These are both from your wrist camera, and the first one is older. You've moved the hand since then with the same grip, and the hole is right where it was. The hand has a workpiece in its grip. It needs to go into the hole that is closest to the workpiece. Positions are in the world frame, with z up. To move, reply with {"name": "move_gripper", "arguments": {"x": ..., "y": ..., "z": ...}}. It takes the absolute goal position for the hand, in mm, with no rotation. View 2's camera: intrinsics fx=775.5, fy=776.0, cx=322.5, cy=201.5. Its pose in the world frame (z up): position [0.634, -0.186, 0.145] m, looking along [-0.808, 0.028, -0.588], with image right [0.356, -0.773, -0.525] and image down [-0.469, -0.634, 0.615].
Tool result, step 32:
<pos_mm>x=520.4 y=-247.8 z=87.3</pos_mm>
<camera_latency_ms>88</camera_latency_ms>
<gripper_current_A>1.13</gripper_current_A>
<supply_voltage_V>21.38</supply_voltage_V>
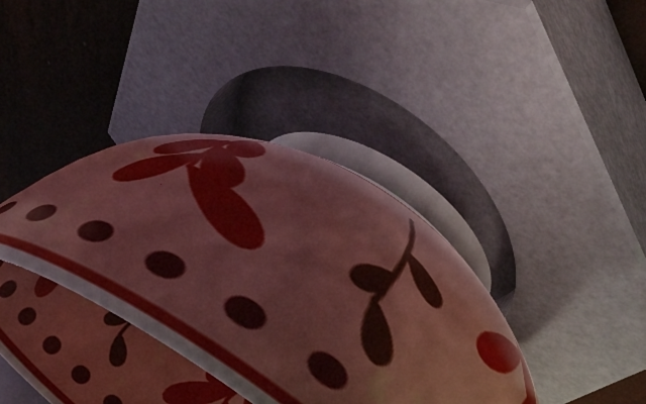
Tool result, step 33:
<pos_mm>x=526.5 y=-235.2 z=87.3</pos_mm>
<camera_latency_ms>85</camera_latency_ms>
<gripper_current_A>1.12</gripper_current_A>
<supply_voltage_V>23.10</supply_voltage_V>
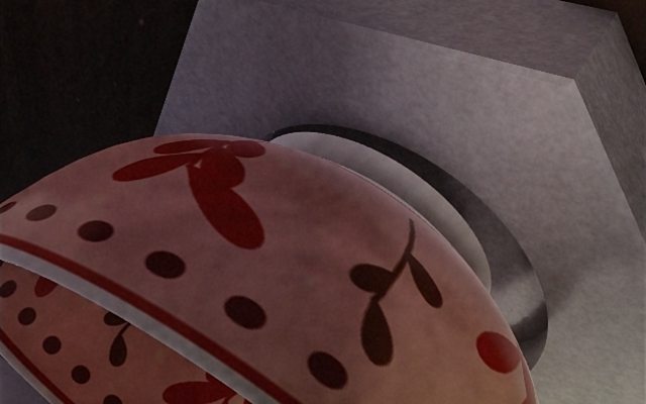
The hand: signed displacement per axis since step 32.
x=6.1 y=12.6 z=0.0

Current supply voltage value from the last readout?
23.10 V

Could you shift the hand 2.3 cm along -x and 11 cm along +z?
{"name": "move_gripper", "arguments": {"x": 503.5, "y": -235.2, "z": 197.3}}
